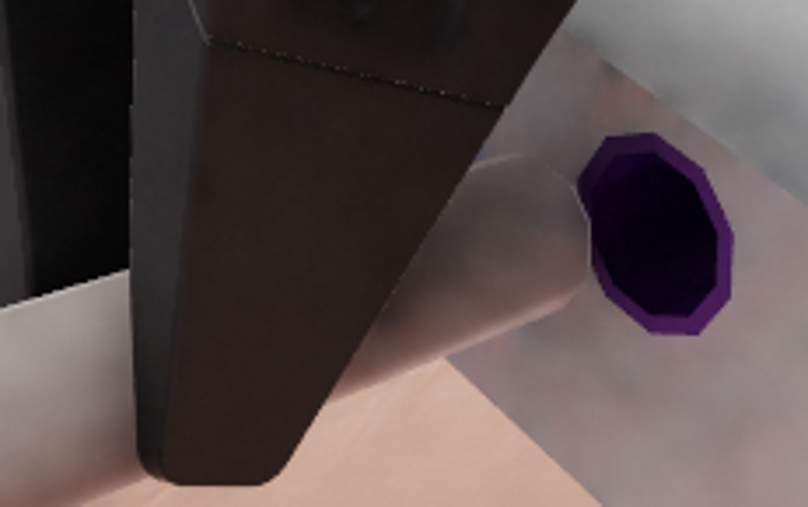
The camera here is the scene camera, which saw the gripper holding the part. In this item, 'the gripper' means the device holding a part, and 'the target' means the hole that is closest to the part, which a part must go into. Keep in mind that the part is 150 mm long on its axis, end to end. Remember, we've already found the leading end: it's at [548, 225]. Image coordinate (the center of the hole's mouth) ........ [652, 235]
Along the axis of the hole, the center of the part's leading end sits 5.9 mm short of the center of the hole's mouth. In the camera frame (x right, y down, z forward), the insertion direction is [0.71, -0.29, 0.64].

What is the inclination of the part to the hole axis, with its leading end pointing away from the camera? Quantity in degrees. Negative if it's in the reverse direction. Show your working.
Leading end at [548, 225]
50 mm back along its center line: [111, 381]
If it were straight, that would be at [111, 393]
The difference has a component of 3.8 px nearer to the camera
At about 4.9 px/mm, that's 3.8 / 4.9 = 0.8 mm
Its tail end leans asin(0.8 / 50) = 1° that way, so its leading end points further from the camera
=> 1
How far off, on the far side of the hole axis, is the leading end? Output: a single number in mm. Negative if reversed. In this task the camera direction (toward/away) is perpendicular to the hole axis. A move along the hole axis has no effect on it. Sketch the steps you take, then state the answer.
Leading end at [548, 225], hole at [652, 235]
Gap along the axis ≈ 5.9 mm
Pushed straight in, it lands at [589, 209]
Its miss has a component of 48.5 px further from the camera
Scale that way ≈ 6.43 px/mm
Offset = 48.5 / 6.43 = 7.5 mm
=> 7.5
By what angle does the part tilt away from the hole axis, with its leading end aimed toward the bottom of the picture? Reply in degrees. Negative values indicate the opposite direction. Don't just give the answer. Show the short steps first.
Leading end at [548, 225]
50 mm back along its center line: [111, 381]
If it were straight, that would be at [111, 393]
The difference has a component of 11.3 px toward the top of the picture
At about 12.14 px/mm, that's 11.3 / 12.14 = 0.9 mm
Its tail end leans asin(0.9 / 50) = 1° that way, so its leading end points toward the bottom of the picture
=> 1
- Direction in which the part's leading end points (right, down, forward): [0.71, -0.27, 0.65]
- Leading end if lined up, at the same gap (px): [611, 252]
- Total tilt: 1°
